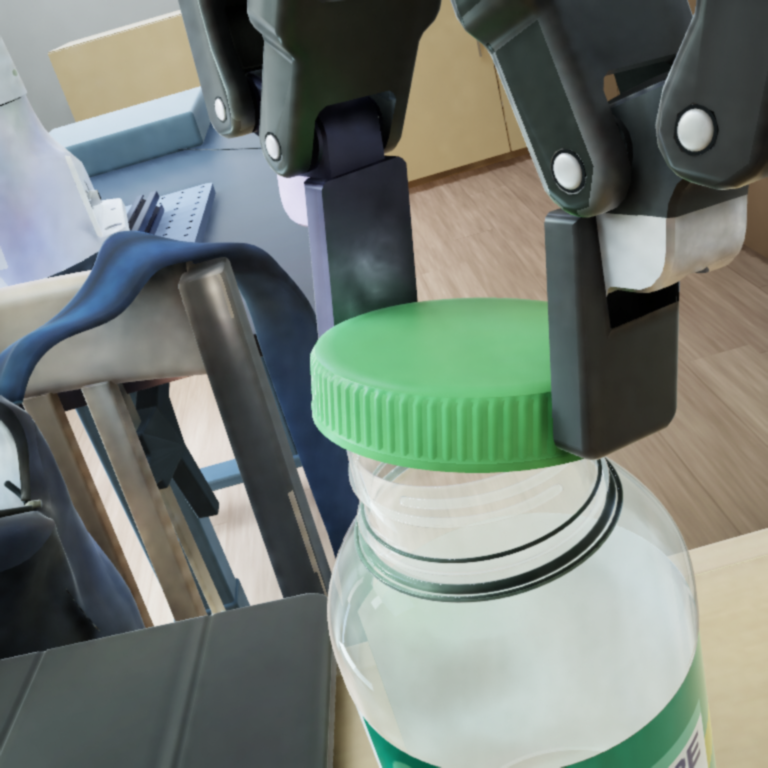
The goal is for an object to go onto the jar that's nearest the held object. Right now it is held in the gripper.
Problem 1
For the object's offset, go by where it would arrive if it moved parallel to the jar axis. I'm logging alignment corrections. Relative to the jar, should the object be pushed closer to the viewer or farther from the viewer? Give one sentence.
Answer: It should be pushed farther from the viewer.
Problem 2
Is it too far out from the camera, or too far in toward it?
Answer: Too far in toward the camera, 10.7 mm.
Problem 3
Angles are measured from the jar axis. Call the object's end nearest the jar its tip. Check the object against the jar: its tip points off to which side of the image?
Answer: Left
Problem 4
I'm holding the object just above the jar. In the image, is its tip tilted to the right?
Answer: No
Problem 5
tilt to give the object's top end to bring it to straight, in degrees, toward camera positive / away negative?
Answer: +7°
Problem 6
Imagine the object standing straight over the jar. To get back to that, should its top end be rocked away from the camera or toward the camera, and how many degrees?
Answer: Toward the camera, 7 degrees.
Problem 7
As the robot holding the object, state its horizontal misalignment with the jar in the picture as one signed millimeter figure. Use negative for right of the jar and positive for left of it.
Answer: -3.2 mm
